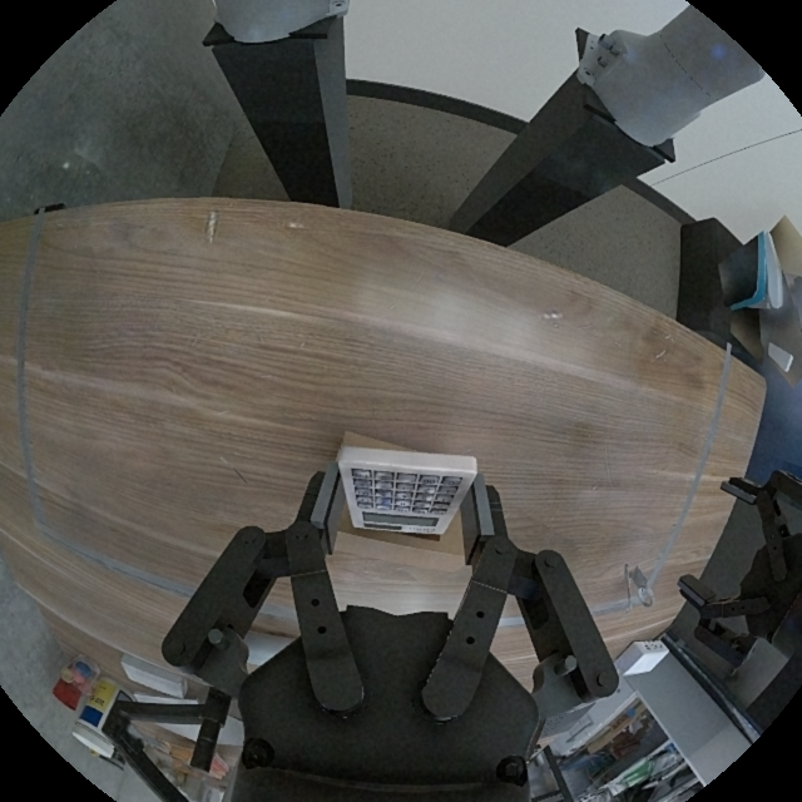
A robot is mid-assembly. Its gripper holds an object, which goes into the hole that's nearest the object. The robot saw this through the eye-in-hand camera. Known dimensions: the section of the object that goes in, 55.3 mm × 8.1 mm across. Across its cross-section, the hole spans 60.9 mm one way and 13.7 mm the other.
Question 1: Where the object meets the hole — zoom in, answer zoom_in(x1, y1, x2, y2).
zoom_in(340, 370, 600, 630)
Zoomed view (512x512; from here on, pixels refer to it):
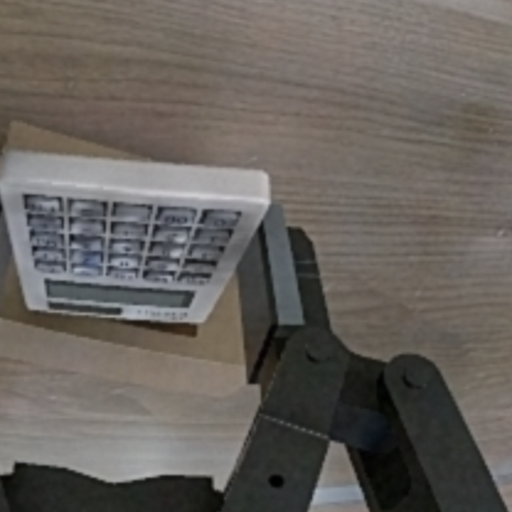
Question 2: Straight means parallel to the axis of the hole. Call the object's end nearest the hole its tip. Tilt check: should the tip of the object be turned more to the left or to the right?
left
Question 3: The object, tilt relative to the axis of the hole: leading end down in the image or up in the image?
Up
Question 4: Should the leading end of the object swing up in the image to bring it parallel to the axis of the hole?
No
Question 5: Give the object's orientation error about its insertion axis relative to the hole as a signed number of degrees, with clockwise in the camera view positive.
-2°
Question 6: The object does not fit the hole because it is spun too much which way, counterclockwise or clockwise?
counterclockwise
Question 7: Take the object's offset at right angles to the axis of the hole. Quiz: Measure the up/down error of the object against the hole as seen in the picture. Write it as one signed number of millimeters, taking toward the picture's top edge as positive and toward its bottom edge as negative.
-10 mm
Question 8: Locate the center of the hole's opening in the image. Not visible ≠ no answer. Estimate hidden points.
[117, 304]
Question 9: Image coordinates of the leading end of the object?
[116, 306]
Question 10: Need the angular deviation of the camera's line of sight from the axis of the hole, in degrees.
30
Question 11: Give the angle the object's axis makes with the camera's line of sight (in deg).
17
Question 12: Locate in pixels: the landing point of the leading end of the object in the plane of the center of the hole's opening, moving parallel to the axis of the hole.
[97, 329]
